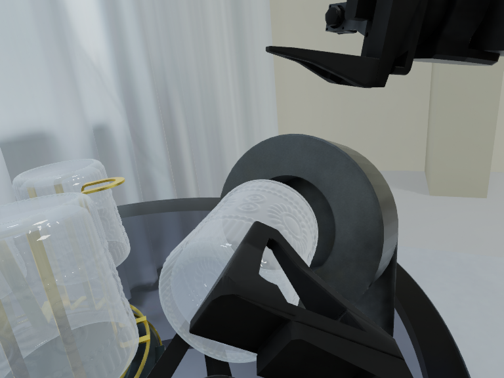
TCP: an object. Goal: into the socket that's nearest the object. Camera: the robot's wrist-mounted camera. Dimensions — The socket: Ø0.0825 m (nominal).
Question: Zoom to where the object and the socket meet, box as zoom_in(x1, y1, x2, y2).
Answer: zoom_in(220, 130, 400, 310)
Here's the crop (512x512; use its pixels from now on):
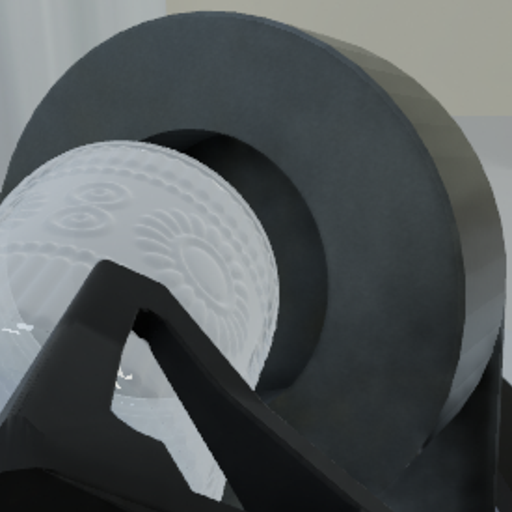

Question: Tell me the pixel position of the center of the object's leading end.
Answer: (132,278)

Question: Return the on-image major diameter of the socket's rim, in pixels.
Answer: 294 px

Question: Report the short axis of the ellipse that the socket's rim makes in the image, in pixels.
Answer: 251 px

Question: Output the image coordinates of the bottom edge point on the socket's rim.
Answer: (223,419)

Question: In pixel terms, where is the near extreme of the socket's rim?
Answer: (322,242)

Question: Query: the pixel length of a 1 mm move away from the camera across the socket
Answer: 3.0

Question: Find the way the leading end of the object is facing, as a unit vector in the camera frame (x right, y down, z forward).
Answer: [0.29, -0.30, 0.91]

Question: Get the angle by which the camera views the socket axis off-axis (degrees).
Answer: 30°

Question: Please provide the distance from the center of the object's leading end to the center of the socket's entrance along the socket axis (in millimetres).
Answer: 19.5 mm

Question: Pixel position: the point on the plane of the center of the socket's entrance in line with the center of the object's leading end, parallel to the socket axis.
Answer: (169,270)

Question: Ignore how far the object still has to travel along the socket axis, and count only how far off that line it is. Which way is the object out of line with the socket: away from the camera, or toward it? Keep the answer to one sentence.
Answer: It is out of line away from the camera.

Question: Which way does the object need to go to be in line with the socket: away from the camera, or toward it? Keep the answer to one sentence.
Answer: It needs to go toward the camera.

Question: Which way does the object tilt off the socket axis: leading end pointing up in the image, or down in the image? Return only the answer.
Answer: Up

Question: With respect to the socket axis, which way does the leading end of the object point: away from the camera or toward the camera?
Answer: Away

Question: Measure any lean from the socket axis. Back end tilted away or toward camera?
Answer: toward
